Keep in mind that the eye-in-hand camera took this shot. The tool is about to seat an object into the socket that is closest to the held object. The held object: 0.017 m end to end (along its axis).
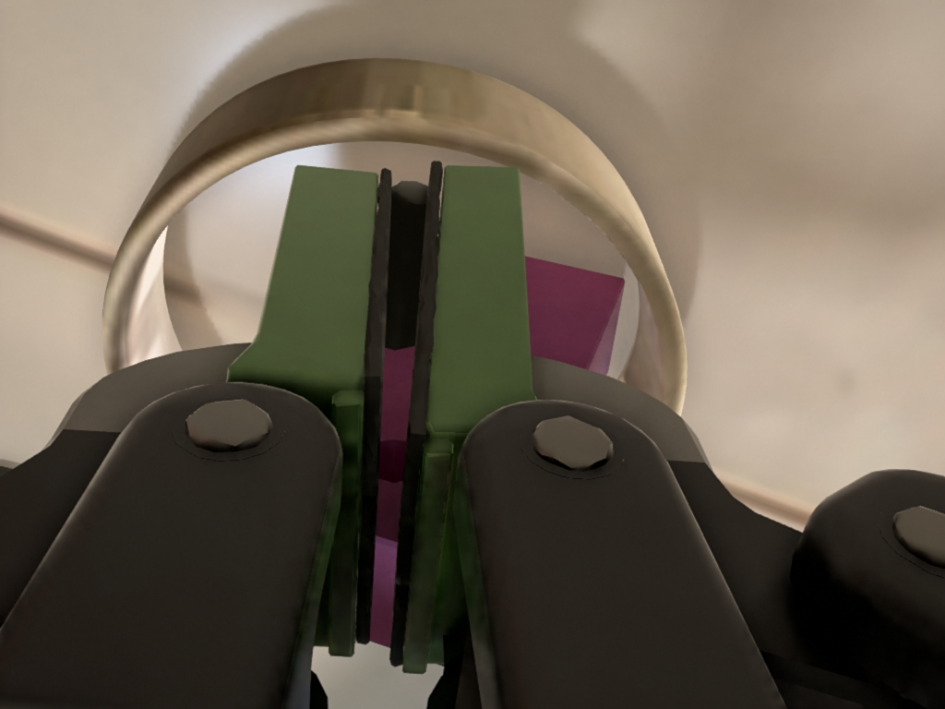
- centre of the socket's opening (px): (393, 458)
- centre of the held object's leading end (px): (394, 335)
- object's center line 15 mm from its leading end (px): (412, 205)
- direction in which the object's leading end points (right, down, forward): [-0.17, 0.80, 0.58]
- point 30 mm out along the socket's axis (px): (397, 211)
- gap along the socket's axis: 14 mm
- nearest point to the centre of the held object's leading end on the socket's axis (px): (395, 358)
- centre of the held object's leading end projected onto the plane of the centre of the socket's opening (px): (393, 434)
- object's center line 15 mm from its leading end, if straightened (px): (395, 204)
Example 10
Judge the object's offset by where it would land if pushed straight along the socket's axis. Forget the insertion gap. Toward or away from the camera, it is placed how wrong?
Too far away from the camera
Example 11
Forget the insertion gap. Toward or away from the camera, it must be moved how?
Toward the camera
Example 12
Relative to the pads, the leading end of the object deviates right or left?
left
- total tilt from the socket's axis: 6 deg
